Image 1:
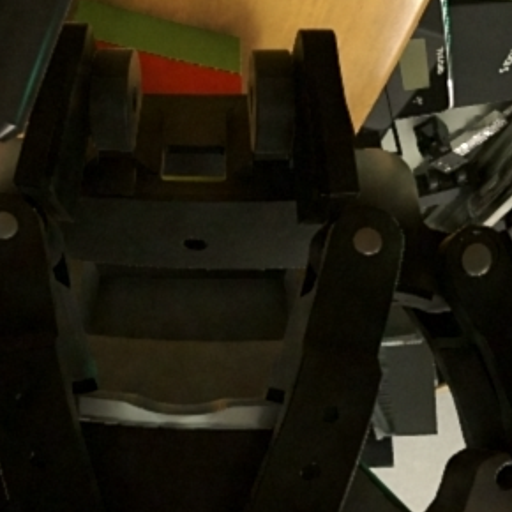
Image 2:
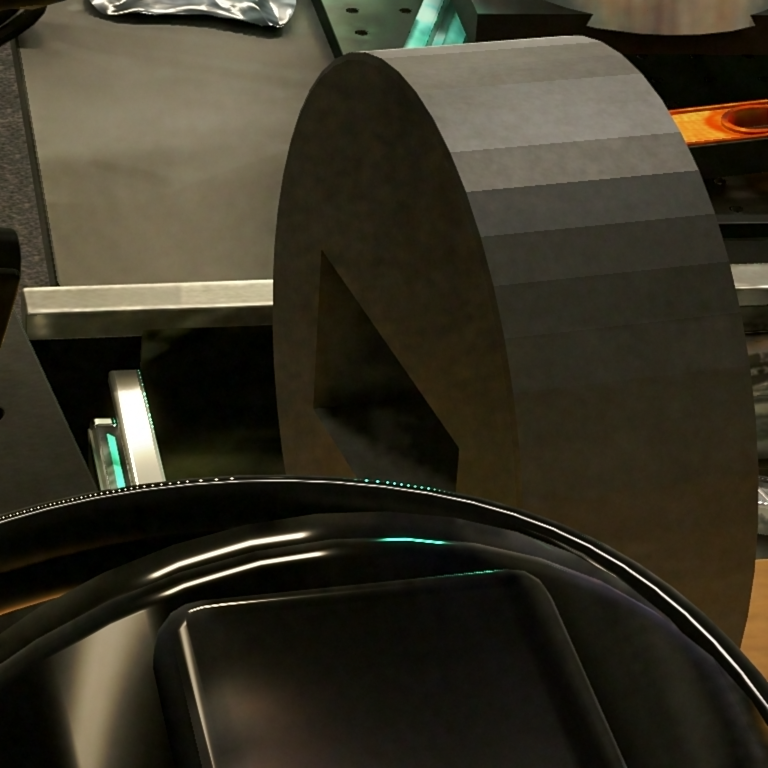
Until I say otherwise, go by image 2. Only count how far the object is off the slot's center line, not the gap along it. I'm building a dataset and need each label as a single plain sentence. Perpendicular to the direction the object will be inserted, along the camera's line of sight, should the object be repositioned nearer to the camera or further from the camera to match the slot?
It should be repositioned nearer to the camera.
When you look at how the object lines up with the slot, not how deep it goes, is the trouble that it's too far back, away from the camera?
Yes
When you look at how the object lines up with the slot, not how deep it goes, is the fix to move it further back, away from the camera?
No
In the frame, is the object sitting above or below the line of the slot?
Below
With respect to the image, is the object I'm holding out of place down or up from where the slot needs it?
down
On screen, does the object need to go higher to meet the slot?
Yes
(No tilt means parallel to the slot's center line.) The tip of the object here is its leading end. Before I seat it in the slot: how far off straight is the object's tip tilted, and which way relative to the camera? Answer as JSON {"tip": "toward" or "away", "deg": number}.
{"tip": "toward", "deg": 4}
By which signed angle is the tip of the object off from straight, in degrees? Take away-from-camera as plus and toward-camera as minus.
-4°
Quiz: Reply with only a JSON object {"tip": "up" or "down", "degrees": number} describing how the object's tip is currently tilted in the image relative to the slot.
{"tip": "up", "degrees": 8}
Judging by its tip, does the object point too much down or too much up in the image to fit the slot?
up
